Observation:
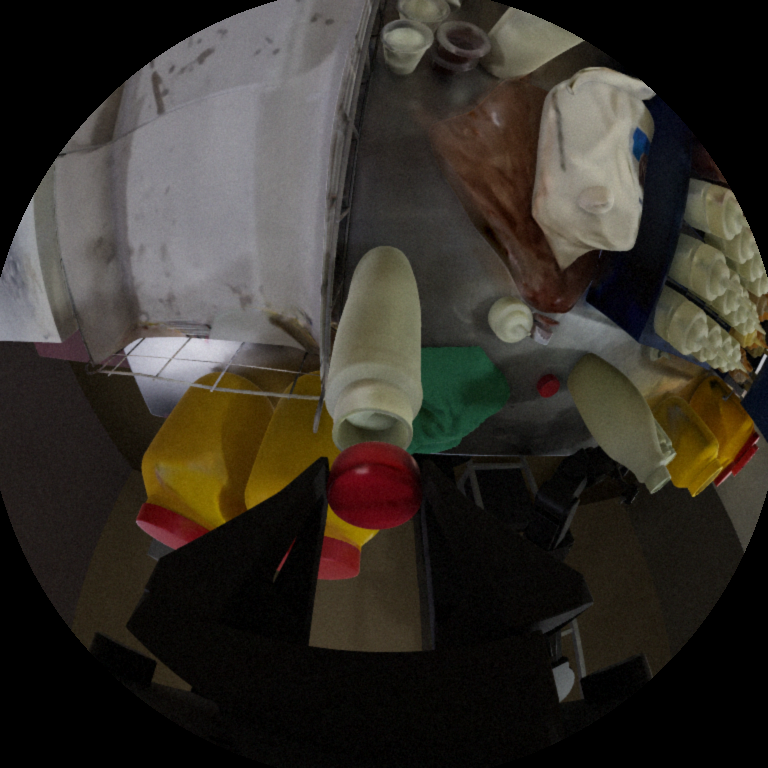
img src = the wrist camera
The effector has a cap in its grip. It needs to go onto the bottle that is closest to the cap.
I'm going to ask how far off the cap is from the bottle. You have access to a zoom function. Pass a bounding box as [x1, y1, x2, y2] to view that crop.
[260, 380, 450, 570]
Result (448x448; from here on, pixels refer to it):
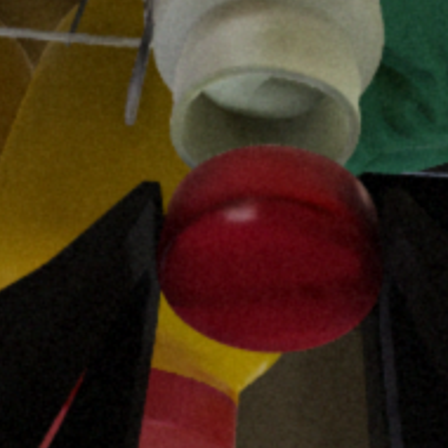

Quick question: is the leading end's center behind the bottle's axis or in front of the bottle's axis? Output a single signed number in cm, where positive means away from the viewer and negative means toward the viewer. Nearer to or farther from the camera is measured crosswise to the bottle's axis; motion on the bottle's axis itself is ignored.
1.59

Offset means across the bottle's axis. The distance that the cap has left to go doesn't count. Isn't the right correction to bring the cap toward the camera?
Yes

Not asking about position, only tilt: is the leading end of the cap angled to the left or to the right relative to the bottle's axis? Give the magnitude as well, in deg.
Right, 1°

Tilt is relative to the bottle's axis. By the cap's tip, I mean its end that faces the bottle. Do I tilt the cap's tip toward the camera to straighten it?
Yes.

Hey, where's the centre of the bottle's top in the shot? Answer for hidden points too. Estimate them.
[264, 137]

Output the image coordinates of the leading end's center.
[271, 232]

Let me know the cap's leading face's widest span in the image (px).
212 px

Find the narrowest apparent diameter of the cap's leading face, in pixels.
160 px

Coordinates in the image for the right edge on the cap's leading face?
[377, 234]

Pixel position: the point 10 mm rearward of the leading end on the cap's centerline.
[269, 270]

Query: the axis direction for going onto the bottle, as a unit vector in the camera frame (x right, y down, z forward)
[-0.01, -0.61, 0.79]

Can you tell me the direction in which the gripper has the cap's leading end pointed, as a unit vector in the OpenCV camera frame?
[0.00, -0.35, 0.94]

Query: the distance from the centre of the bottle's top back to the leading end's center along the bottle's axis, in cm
0.92 cm

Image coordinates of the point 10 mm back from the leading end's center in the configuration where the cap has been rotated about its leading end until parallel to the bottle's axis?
[270, 280]

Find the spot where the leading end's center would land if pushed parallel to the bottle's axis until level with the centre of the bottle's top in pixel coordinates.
[272, 192]
